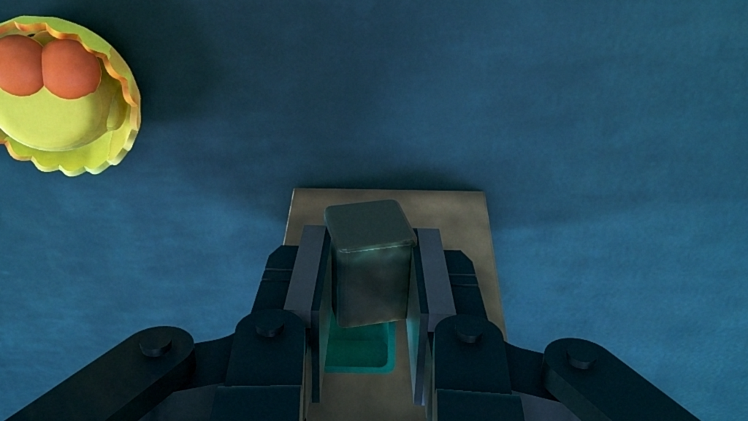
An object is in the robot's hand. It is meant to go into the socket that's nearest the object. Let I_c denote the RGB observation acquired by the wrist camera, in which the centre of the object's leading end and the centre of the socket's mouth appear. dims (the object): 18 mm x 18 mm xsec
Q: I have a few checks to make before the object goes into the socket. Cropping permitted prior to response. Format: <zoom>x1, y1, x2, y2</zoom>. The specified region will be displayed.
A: <zoom>260, 160, 480, 380</zoom>
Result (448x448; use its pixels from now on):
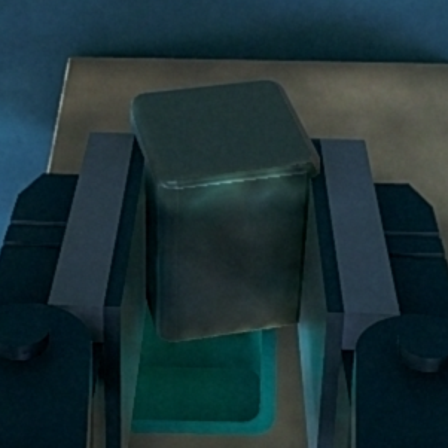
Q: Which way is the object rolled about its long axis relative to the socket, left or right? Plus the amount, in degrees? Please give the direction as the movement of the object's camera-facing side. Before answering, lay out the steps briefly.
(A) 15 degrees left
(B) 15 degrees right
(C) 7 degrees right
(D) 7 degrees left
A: Across its leading end, its midline runs from [143, 296] to [291, 275]
Matched to the socket, that would run from [142, 283] to [294, 289]
So it's rolled about 15° right
Answer: B
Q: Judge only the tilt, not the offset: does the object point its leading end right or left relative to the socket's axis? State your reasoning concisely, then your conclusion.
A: Leading end at [218, 286]
20 mm back along its center line: [222, 147]
If it were straight, that would be at [217, 161]
The difference has a component of 5.8 px right
At about 9.09 px/mm, that's 5.8 / 9.09 = 0.6 mm
Its tail end leans asin(0.6 / 20) = 2° that way, so its leading end points left
Answer: left
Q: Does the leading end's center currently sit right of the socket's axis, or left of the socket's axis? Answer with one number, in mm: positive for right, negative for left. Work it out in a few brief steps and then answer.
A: Leading end at [218, 286], socket at [184, 357]
Gap along the axis ≈ 13.0 mm
Pushed straight in, it lands at [218, 356]
Its miss has a component of 34.5 px right
Scale that way ≈ 8.03 px/mm
Offset = 34.5 / 8.03 = 4.3 mm
Answer: 4.3
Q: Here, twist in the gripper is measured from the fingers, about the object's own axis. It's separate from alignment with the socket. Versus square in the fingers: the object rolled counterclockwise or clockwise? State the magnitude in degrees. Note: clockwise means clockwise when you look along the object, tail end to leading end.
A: counterclockwise, 15 degrees
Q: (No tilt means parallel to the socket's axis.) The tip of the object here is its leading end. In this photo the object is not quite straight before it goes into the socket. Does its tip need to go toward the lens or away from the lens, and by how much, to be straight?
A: Away from the lens, 7°
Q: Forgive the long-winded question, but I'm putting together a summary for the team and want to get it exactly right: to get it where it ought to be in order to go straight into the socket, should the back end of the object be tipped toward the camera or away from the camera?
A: Toward
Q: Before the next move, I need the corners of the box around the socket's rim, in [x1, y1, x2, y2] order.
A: [99, 298, 261, 422]
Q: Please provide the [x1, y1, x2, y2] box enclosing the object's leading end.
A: [129, 230, 312, 348]
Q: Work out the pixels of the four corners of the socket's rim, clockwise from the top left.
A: [114, 298], [261, 301], [260, 422], [99, 418]
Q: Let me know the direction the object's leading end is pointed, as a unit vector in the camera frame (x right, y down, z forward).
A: [-0.03, 0.84, 0.54]
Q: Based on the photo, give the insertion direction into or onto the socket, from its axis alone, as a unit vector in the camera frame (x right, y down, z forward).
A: [0.00, 0.76, 0.65]
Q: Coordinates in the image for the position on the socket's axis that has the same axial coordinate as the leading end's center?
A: [181, 286]
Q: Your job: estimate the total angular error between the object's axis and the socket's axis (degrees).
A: 7 degrees
